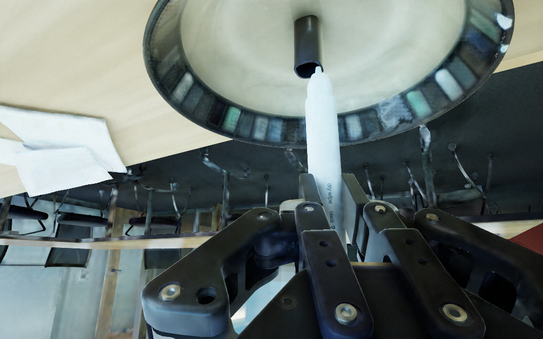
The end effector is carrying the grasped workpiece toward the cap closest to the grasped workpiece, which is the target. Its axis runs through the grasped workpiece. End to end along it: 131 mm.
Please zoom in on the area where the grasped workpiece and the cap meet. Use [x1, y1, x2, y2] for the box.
[260, 20, 360, 120]
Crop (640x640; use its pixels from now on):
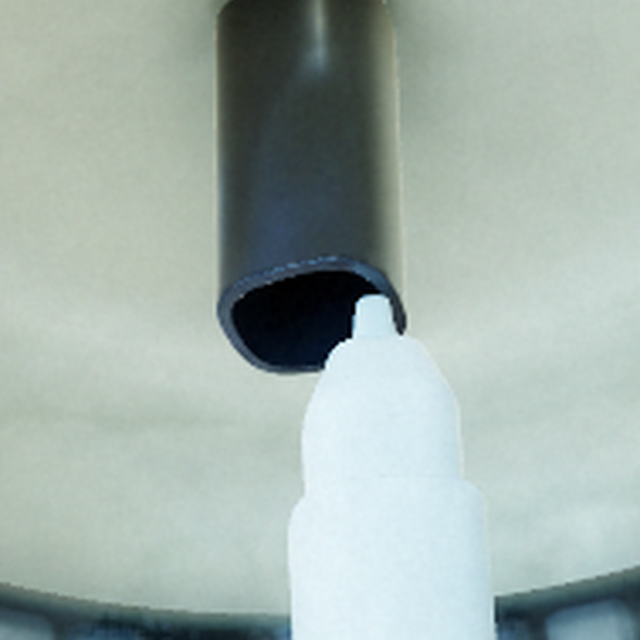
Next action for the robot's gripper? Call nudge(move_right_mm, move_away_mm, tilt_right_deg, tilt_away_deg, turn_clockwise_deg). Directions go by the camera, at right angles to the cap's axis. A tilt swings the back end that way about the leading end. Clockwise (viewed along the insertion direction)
nudge(-5.9, 2.9, -1, 1, 0)
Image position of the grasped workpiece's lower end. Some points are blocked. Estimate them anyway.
[371, 300]
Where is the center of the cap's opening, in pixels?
[312, 320]
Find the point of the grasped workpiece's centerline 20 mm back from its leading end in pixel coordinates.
[383, 479]
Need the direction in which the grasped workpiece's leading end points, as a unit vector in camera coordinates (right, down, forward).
[0.00, -0.95, 0.32]
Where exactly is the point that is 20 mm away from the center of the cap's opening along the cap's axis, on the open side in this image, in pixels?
[318, 498]
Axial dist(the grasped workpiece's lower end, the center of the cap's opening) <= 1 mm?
yes
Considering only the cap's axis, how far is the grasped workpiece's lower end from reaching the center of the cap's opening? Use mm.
0.4 mm
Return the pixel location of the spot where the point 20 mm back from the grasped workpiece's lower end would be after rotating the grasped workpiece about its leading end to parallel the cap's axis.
[379, 481]
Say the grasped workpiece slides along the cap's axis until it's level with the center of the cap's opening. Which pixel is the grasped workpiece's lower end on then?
[371, 297]
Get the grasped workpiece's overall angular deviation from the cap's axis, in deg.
1
